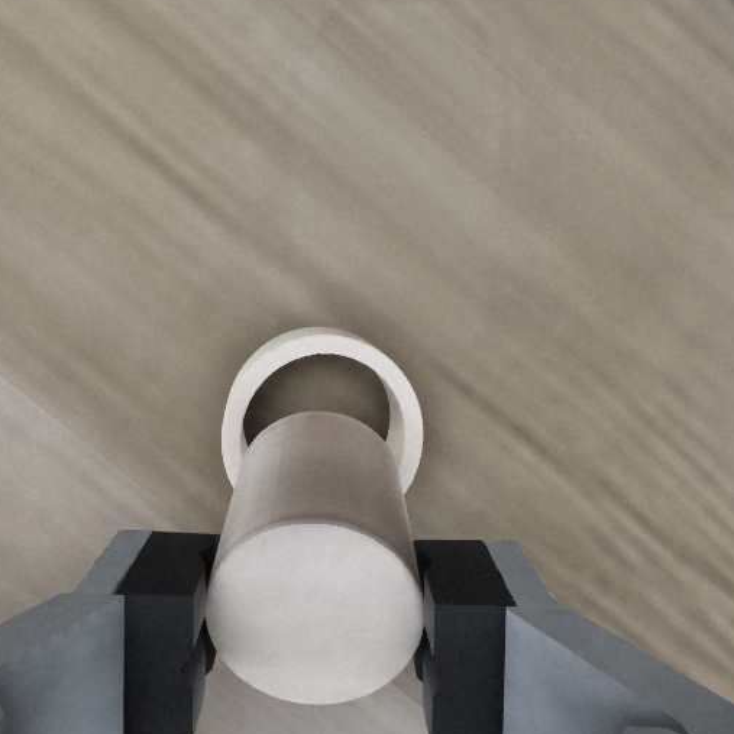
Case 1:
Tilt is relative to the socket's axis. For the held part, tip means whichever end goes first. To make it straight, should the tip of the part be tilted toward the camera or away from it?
The tip should be tilted 11° away from the camera.
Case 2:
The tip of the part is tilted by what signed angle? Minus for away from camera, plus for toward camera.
+11°
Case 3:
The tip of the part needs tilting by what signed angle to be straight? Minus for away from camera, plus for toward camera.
-11°
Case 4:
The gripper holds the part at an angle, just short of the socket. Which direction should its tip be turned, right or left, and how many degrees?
Left, 11 degrees
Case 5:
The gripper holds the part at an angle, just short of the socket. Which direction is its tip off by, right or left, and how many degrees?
Right, 11 degrees
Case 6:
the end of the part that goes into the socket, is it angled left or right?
right
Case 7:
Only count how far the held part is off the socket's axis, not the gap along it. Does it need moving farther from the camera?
No.
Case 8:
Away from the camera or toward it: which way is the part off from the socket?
away
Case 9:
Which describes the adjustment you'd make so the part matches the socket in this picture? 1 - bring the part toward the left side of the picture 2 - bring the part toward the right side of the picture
2
